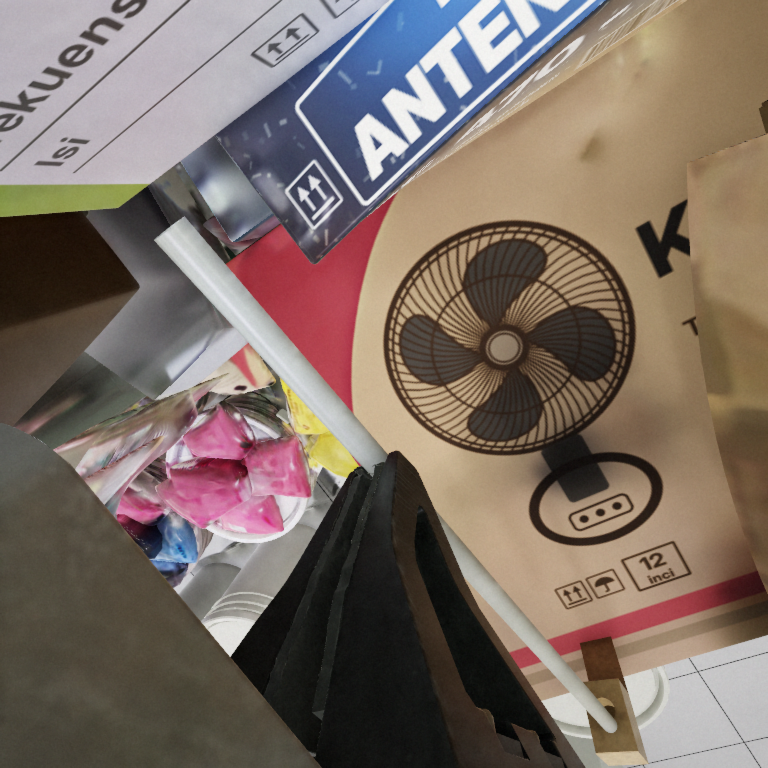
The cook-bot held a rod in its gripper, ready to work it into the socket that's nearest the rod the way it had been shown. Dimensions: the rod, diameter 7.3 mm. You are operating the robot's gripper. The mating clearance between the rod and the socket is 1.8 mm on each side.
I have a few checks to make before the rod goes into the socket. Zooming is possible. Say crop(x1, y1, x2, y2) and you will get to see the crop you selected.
crop(560, 650, 670, 760)
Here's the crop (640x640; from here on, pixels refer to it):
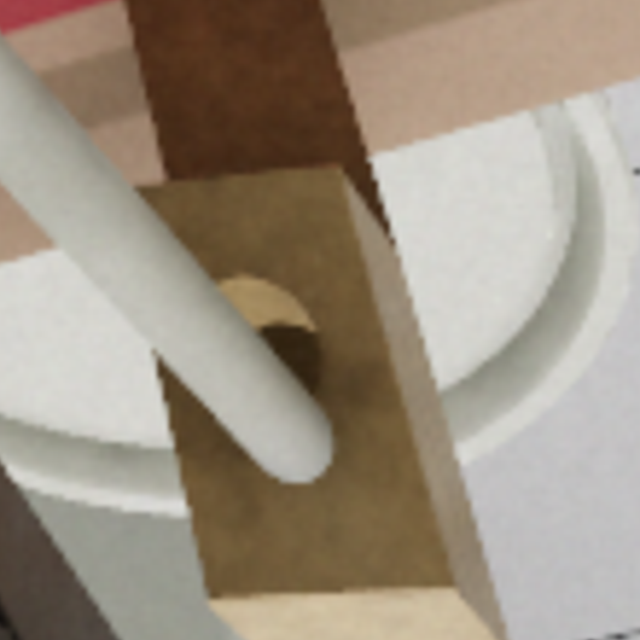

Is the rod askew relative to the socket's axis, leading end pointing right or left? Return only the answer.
right

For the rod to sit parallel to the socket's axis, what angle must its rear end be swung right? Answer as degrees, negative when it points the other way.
2

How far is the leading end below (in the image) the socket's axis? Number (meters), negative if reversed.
0.0069

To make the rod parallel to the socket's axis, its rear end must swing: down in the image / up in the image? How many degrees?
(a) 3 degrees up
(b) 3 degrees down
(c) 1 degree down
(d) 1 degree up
b

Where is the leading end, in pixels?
[288, 433]

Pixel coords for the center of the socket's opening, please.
[257, 346]

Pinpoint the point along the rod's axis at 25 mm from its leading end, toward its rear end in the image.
[204, 338]

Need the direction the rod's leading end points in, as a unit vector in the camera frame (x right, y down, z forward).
[0.52, 0.68, 0.51]

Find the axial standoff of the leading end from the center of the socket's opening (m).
0.0014 m

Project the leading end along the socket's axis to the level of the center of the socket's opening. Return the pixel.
[292, 437]

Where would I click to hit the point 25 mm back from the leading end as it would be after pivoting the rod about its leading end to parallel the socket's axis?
[222, 356]

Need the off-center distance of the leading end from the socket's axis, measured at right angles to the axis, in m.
0.0069 m
